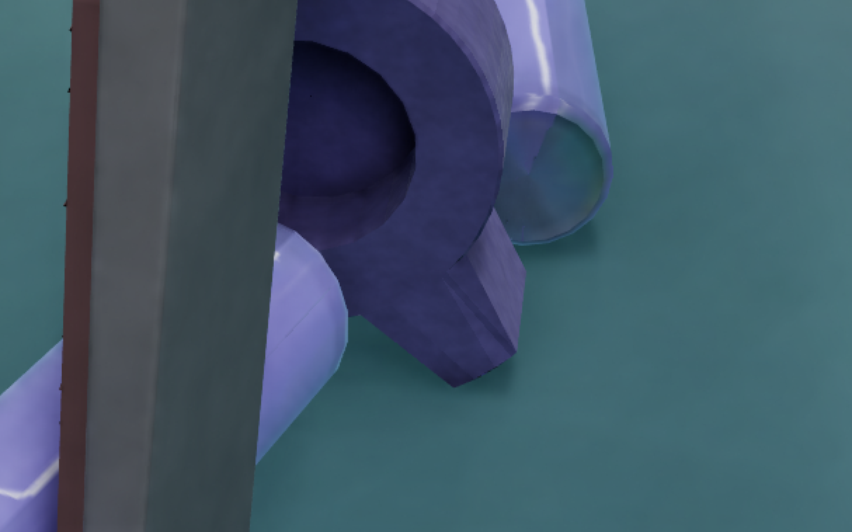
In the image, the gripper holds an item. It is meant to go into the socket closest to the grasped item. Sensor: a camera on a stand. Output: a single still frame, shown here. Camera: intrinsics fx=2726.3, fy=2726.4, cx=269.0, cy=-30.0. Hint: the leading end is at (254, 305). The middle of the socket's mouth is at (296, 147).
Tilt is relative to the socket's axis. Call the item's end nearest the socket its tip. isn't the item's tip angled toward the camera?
no
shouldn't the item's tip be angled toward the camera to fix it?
yes
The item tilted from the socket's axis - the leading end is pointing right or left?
Right
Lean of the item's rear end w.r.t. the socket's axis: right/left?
Left
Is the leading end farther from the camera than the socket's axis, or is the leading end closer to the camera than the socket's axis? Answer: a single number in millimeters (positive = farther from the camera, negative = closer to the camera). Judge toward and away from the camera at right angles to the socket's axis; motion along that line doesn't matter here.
0.4
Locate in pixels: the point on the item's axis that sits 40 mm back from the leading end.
(47, 519)
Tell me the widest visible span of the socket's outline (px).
239 px
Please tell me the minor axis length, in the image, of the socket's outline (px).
206 px
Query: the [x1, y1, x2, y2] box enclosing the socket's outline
[178, 40, 415, 250]
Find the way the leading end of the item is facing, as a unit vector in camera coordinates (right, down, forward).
[0.38, -0.29, 0.88]
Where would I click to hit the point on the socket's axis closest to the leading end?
(252, 301)
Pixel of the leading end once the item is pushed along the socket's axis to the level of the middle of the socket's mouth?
(298, 151)
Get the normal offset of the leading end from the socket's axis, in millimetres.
0.5 mm
